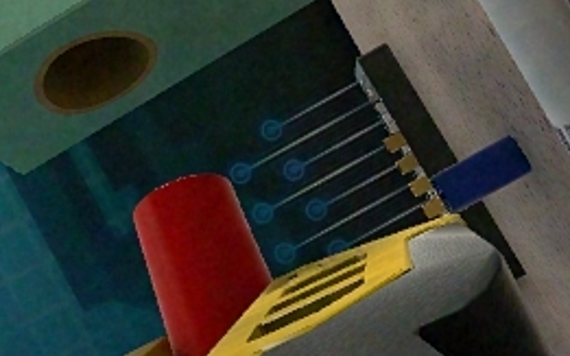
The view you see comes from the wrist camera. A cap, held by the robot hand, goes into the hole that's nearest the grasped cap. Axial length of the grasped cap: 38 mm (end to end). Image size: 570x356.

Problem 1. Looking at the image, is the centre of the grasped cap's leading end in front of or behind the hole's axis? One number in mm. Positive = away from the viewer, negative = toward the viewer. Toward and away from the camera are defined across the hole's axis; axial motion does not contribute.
9.2

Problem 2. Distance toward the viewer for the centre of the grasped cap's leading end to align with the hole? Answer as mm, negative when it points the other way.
9.2

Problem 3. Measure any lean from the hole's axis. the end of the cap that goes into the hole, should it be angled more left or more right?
left

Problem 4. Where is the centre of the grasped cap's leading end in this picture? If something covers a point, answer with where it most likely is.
(182, 201)

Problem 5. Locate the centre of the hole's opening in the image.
(95, 73)

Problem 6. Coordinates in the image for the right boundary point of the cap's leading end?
(230, 183)

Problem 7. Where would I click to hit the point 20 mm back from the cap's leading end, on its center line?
(227, 327)

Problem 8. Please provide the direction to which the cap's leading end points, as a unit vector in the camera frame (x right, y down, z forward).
[-0.33, -0.75, 0.57]

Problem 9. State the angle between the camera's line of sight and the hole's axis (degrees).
56°

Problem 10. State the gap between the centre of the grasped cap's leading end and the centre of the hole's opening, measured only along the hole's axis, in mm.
21.3 mm

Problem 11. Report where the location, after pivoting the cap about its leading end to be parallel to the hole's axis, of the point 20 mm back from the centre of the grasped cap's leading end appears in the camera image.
(237, 323)
